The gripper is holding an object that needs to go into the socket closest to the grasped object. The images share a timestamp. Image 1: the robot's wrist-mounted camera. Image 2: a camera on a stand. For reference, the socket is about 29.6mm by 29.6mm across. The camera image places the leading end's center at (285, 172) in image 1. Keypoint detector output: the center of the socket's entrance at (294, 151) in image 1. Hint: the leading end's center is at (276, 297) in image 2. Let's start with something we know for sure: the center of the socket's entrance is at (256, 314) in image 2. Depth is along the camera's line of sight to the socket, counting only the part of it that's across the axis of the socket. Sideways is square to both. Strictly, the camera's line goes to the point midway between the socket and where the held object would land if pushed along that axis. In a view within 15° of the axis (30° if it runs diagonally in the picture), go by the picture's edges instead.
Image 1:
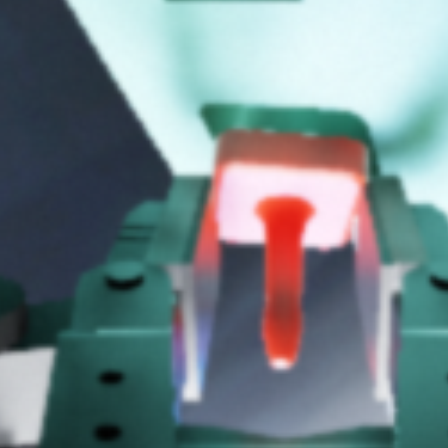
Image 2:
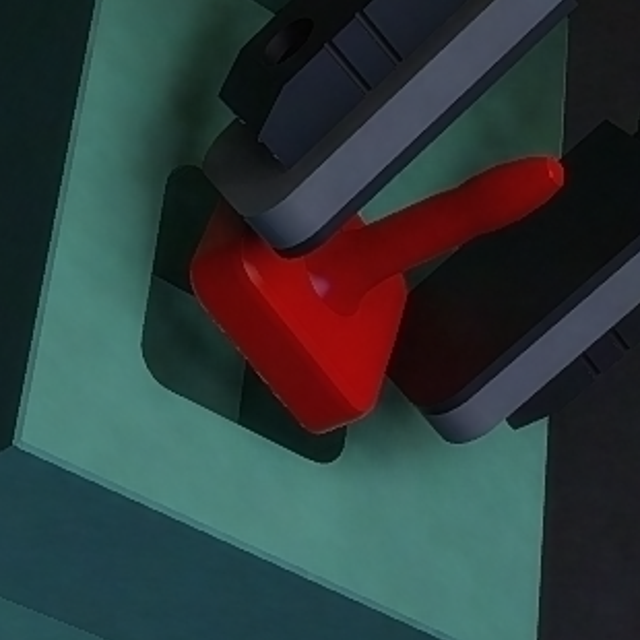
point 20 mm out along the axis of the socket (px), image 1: (272, 254)
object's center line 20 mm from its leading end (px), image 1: (283, 273)
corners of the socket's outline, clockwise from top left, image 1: (192, 101), (364, 109), (386, 195), (236, 184)
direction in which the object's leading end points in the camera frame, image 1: [0.00, -0.75, 0.66]
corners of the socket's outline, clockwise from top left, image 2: (171, 150), (363, 261), (341, 475), (135, 374)
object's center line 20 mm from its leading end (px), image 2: (423, 230)
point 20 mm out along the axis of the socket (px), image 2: (375, 245)
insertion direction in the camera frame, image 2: [-0.59, 0.27, 0.76]
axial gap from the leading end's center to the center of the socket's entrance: 4.4 mm
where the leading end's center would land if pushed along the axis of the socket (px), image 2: (251, 311)
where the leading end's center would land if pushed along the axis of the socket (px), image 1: (290, 151)

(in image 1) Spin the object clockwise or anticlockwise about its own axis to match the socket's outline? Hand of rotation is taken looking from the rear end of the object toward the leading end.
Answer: anticlockwise

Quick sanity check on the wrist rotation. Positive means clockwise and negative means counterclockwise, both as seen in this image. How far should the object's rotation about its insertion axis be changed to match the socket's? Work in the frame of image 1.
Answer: -19°

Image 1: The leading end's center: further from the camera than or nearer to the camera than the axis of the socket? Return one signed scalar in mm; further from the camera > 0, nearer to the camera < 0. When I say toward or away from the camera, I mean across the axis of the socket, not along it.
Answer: 0.3

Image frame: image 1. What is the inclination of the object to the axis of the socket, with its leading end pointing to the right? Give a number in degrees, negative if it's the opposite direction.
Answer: -9

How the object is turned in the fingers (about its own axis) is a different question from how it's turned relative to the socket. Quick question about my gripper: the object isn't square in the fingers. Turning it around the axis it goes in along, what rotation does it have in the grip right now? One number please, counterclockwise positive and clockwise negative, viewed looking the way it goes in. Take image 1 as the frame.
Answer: -7°

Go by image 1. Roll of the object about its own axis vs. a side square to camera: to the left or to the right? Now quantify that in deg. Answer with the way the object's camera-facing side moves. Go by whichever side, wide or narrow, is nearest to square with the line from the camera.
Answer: right, 6°

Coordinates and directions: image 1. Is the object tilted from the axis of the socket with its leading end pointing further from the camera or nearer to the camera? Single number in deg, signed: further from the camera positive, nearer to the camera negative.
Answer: 8

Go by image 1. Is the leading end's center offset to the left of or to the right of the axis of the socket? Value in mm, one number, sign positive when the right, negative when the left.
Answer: -0.7

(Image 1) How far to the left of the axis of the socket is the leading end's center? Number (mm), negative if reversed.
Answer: 0.7

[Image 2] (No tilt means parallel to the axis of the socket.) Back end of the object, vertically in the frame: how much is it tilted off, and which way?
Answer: 5°, down

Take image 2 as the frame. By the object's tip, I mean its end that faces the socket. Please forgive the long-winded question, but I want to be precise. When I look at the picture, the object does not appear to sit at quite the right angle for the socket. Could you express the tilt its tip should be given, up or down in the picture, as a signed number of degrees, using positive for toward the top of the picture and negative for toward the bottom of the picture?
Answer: -5°
